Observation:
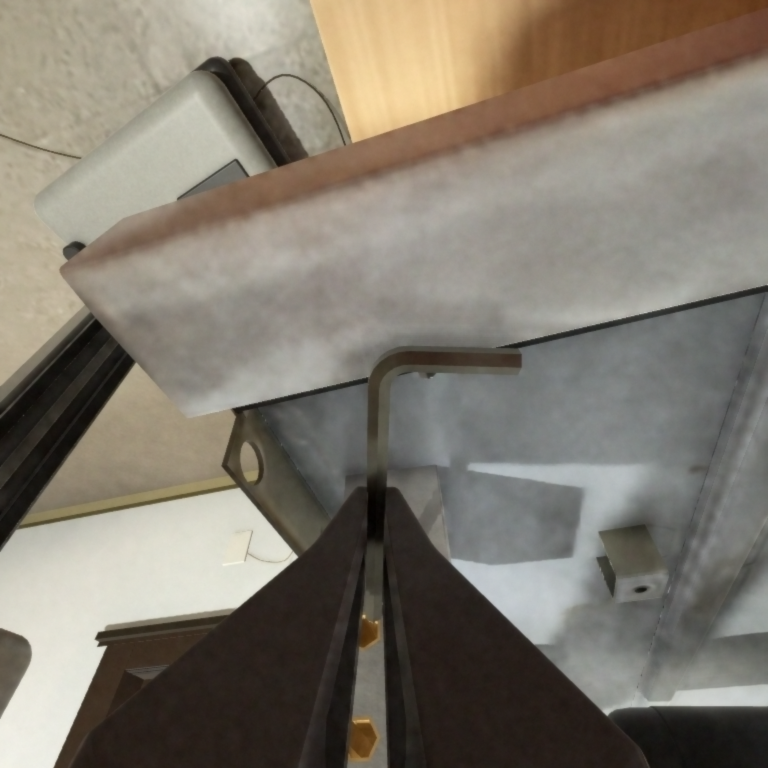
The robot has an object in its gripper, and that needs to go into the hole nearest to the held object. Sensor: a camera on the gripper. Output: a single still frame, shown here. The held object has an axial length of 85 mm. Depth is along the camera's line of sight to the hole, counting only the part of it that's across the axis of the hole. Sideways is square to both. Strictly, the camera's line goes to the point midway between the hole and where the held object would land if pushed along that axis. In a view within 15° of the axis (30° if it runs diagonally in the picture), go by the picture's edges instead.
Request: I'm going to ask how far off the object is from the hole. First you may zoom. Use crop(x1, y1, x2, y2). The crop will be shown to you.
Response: crop(320, 550, 460, 690)
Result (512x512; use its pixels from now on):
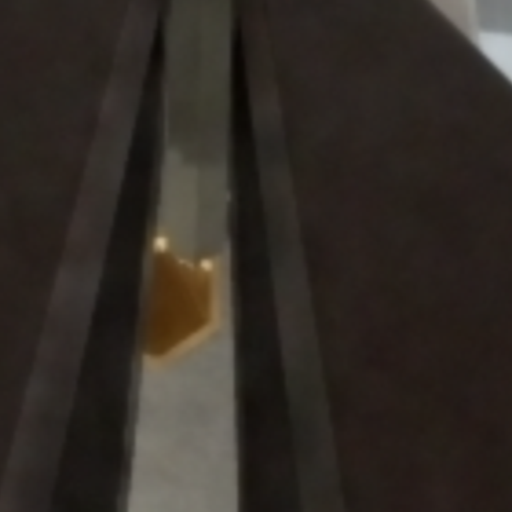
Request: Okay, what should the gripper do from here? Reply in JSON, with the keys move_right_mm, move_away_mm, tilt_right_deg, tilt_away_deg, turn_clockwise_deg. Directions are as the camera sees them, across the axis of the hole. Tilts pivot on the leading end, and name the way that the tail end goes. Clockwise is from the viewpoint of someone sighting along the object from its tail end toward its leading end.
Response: {"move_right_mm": -4.6, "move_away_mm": -2.2, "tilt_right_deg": -16, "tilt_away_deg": -5, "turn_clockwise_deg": 0}
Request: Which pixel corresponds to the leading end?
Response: (195, 234)
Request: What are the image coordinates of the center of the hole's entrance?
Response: (158, 296)
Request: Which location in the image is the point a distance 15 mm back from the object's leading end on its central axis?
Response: (201, 108)
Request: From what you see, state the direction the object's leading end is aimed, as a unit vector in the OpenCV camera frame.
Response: [-0.04, 0.88, 0.47]
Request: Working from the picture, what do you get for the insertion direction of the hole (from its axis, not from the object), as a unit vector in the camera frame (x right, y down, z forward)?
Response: [0.17, 0.75, 0.63]
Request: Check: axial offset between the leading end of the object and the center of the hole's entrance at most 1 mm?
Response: yes
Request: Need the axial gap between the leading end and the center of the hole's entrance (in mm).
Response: 1
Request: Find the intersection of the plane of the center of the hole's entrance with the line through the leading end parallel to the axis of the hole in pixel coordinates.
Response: (197, 238)
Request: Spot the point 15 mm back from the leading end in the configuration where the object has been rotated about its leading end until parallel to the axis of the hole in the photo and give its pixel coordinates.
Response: (156, 148)
